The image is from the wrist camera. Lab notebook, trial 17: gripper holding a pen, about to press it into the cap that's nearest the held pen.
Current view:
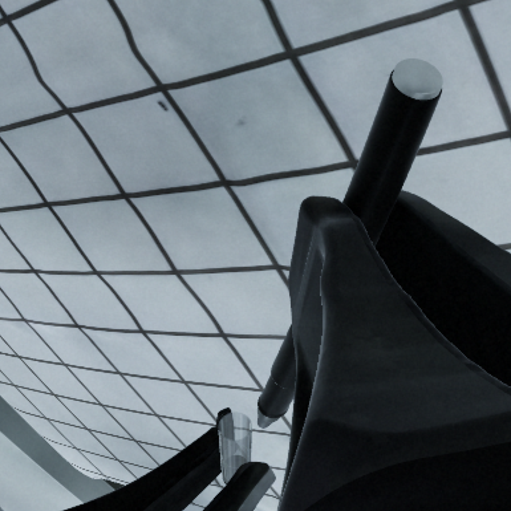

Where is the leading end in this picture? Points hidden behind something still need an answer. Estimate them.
(263, 423)
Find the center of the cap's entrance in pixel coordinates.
(235, 426)
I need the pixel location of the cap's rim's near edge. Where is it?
(234, 440)
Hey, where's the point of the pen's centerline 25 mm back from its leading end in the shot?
(280, 390)
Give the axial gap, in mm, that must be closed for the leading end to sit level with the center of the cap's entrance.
2.2 mm
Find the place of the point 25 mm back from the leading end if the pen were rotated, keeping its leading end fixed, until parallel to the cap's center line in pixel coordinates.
(265, 383)
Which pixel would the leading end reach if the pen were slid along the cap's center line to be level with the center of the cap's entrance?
(263, 426)
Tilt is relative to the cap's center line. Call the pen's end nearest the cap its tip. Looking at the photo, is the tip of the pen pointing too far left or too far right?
It's pointing too far left.
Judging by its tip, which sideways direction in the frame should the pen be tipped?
Right
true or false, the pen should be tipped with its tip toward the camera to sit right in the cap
true
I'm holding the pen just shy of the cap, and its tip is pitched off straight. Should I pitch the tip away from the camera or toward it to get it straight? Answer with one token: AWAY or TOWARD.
TOWARD
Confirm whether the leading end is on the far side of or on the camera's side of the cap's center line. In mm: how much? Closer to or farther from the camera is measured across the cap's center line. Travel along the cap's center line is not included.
0.2 mm to the camera's side
